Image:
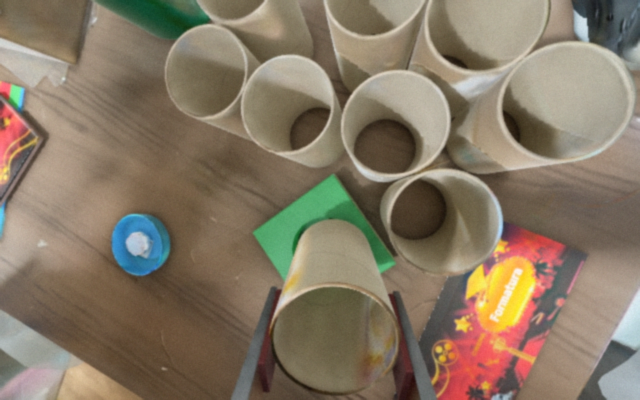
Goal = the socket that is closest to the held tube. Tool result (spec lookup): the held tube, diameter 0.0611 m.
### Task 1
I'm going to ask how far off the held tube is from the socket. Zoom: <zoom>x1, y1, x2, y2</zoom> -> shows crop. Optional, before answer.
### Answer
<zoom>250, 200, 430, 380</zoom>
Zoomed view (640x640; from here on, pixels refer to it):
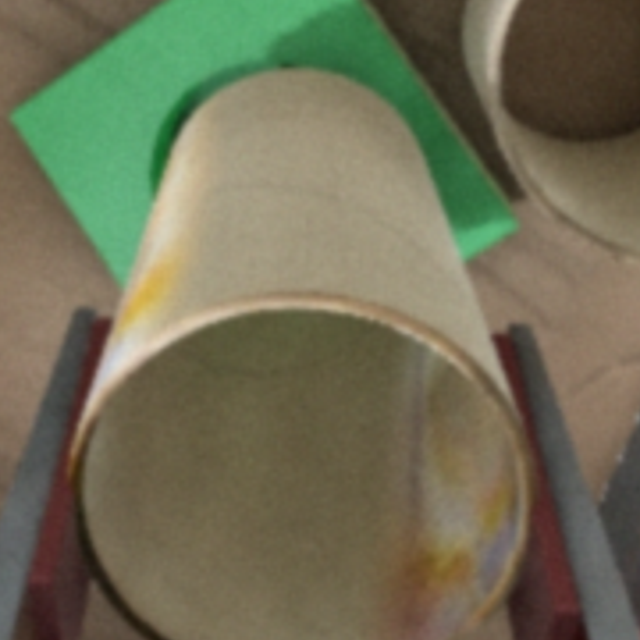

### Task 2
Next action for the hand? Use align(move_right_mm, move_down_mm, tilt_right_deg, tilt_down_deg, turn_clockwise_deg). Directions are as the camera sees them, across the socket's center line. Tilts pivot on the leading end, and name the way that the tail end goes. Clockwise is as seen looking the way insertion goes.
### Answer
align(-10.9, 2.5, -8, -10, 0)
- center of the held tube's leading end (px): (296, 194)
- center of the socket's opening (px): (266, 181)
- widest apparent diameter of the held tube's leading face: 263 px
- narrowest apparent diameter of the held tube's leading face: 242 px
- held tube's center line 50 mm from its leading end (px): (297, 312)
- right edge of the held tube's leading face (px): (428, 192)
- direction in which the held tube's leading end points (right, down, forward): [0.05, -0.22, 0.98]
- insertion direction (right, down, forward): [0.19, -0.04, 0.98]

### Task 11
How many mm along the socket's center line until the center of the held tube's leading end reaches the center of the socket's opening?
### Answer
Unclear from this far: probably 2 to 27 mm. A closer look would settle it.
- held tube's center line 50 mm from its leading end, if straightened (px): (257, 263)
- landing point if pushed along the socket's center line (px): (307, 173)
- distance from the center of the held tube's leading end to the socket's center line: 11.2 mm
